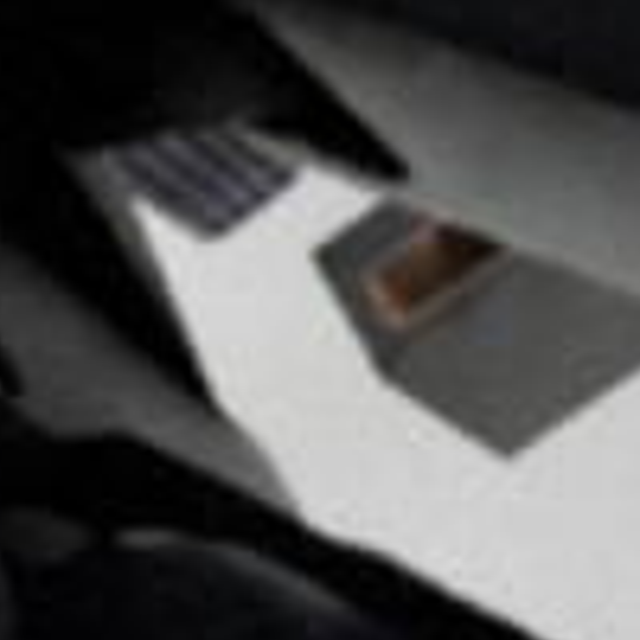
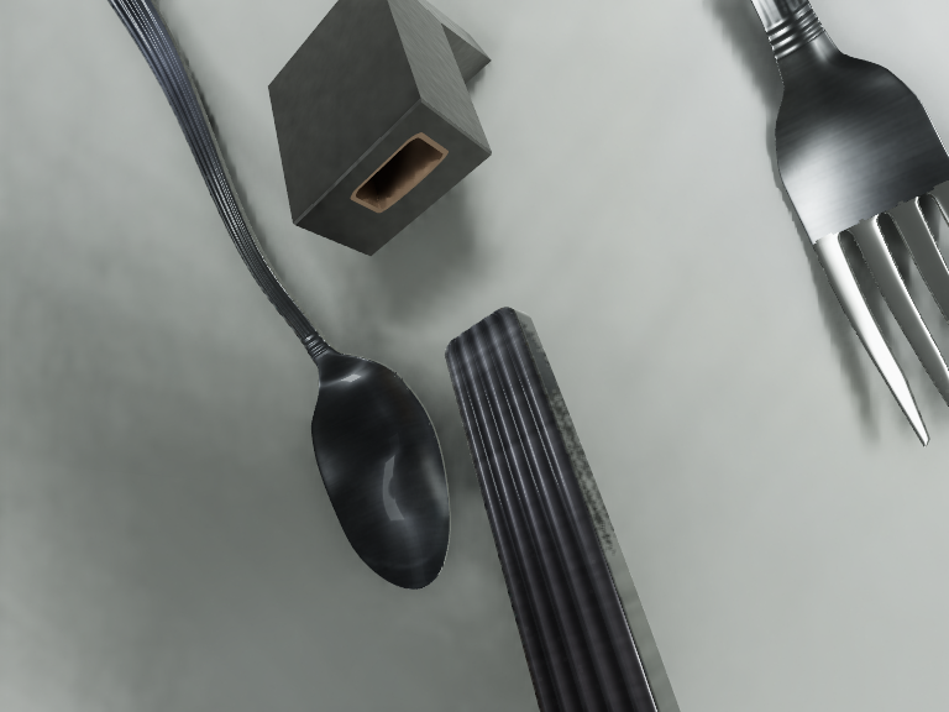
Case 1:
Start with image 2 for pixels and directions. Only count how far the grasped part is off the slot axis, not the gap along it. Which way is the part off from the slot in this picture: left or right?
right

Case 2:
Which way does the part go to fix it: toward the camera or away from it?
Away from the camera, 4.2 mm.
